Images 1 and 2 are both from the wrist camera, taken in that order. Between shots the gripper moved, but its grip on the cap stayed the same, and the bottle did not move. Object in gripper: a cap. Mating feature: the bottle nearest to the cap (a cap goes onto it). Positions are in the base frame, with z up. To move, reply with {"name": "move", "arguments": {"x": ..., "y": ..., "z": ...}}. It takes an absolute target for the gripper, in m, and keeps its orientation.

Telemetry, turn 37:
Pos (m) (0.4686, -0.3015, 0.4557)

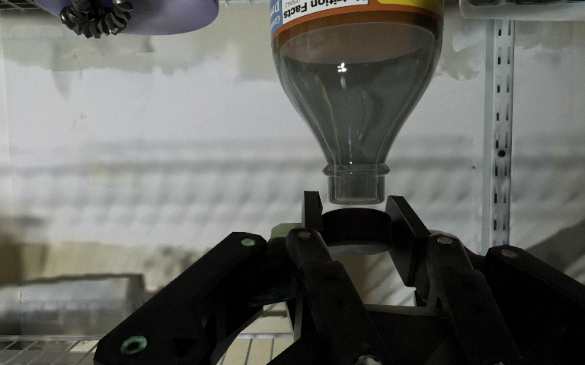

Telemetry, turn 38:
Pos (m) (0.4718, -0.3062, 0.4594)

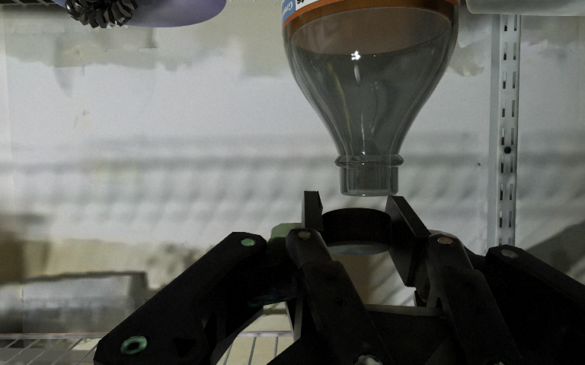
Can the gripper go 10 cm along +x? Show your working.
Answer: Now at (0.4718, -0.3062, 0.4594)
Move by (0.1000, 0.0000, 0.0000)
x: 0.4718 + 0.1000 = 0.5718
y: -0.3062 + 0.0000 = -0.3062
z: 0.4594 + 0.0000 = 0.4594
Answer: {"name": "move", "arguments": {"x": 0.5718, "y": -0.3062, "z": 0.4594}}
